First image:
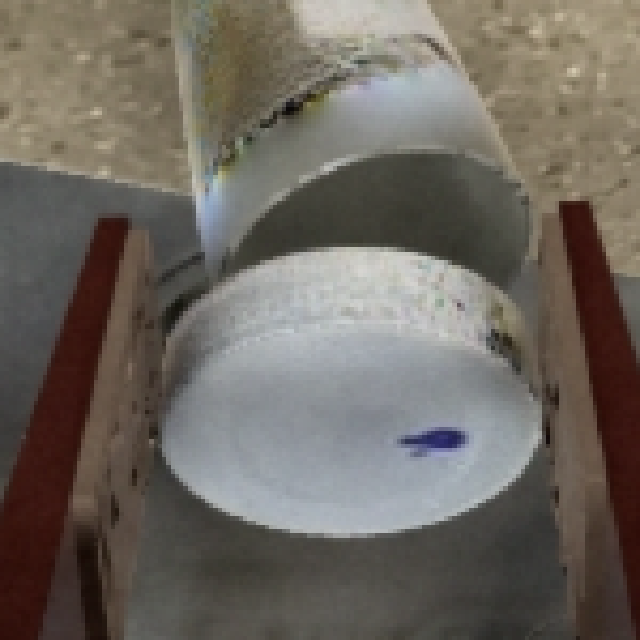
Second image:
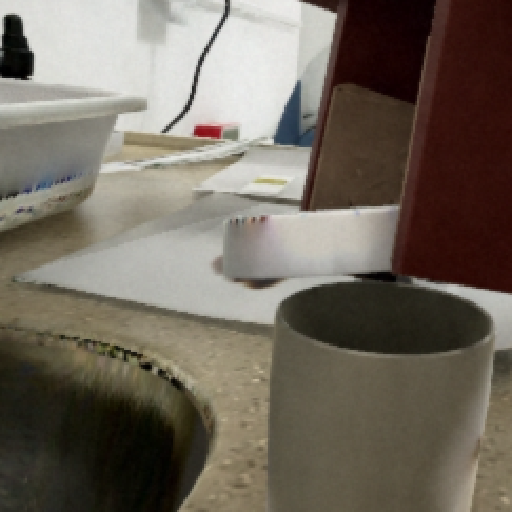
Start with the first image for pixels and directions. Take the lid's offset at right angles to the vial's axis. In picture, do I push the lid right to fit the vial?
Yes

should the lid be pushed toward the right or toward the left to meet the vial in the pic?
toward the right

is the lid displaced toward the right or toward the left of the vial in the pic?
toward the left

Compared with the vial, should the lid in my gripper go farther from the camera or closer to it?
It should go closer to the camera.

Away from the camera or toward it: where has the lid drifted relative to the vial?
Away from it

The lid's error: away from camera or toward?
Away from the camera.

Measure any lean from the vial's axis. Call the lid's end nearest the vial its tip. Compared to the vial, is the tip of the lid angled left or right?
Right.
